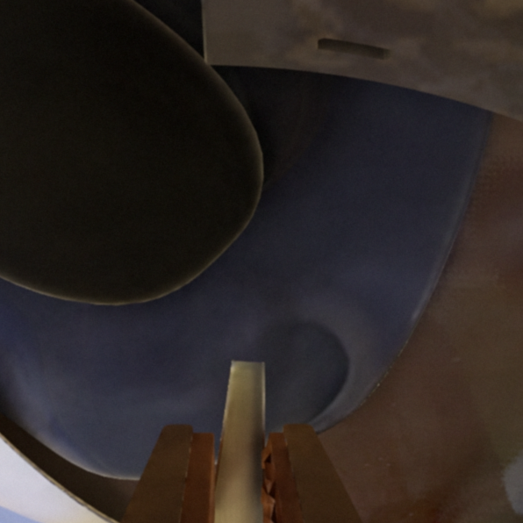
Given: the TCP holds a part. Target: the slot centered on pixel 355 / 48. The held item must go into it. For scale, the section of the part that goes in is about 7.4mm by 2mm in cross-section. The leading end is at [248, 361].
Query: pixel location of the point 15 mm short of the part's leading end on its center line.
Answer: [241, 462]
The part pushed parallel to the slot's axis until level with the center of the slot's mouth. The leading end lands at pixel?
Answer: [256, 75]
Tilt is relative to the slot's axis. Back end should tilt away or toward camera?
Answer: away
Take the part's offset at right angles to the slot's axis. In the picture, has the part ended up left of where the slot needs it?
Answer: Yes
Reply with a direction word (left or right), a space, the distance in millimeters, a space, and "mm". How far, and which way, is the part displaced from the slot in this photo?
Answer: left 11.8 mm
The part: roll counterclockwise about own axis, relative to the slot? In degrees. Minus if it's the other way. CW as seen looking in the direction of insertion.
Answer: 1.7
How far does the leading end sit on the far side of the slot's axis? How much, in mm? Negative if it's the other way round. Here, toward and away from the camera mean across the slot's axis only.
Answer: 10.7
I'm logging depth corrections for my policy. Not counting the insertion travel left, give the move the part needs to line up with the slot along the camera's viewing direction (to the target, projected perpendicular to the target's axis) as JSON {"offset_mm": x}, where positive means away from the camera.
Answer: {"offset_mm": -10.7}
